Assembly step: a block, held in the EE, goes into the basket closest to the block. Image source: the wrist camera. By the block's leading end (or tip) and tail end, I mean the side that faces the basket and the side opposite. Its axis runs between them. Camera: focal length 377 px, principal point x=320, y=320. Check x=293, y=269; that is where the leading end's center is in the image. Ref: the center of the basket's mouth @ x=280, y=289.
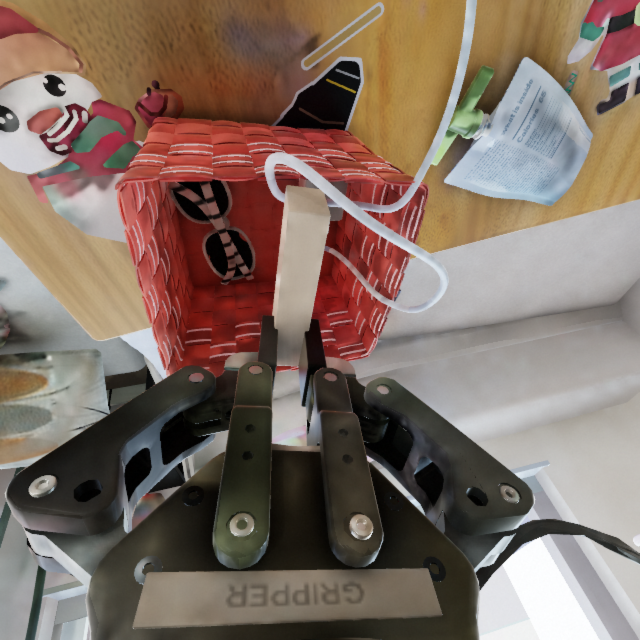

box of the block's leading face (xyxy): [270, 184, 323, 332]
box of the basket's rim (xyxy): [121, 175, 422, 375]
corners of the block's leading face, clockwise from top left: x=286, y=184, x=323, y=189, x=299, y=332, x=270, y=330
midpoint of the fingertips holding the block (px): x=288, y=336
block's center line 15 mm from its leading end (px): x=295, y=287
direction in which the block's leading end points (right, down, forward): [-0.10, -0.63, 0.77]
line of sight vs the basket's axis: 41°
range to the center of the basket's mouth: 20.4 cm
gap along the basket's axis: 18.7 mm
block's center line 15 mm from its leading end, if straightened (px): x=300, y=290
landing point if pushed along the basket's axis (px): x=286, y=245

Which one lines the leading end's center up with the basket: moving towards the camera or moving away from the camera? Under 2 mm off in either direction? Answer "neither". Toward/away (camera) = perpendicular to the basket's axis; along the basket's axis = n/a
away

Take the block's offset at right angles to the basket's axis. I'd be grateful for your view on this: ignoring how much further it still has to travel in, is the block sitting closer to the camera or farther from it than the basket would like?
closer

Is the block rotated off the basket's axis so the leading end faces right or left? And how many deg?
7° right

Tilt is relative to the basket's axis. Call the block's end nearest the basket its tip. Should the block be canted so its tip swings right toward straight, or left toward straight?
Left

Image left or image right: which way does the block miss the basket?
Image right

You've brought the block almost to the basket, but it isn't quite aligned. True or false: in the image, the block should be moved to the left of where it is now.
True

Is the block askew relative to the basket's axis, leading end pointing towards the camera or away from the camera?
away
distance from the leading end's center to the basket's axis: 27.8 mm
